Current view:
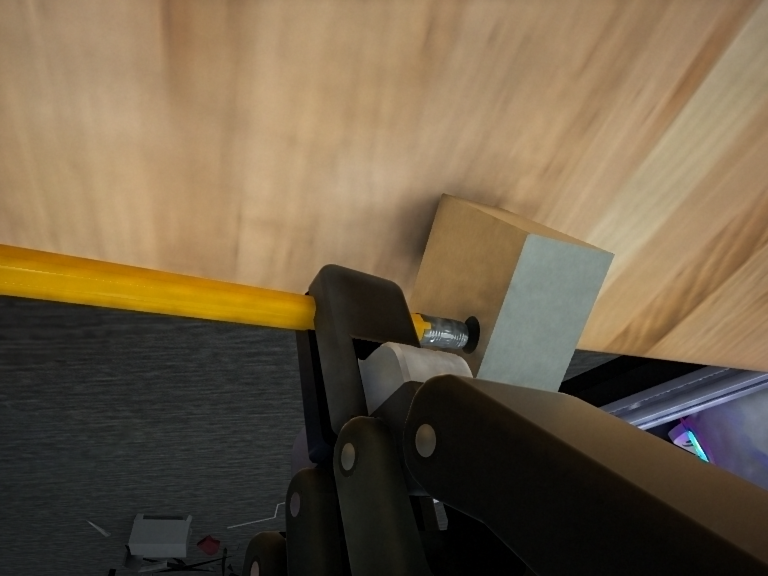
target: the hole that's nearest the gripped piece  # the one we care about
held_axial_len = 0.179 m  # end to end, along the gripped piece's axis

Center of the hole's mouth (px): (469, 334)
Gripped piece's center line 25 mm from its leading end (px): (385, 324)
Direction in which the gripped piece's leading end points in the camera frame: [0.80, 0.16, 0.58]
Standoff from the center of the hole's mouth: 3.5 mm
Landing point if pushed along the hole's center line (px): (470, 337)

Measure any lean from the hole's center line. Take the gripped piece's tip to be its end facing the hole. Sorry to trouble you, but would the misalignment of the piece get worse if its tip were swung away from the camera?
Yes

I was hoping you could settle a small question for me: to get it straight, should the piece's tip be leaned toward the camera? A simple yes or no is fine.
Yes
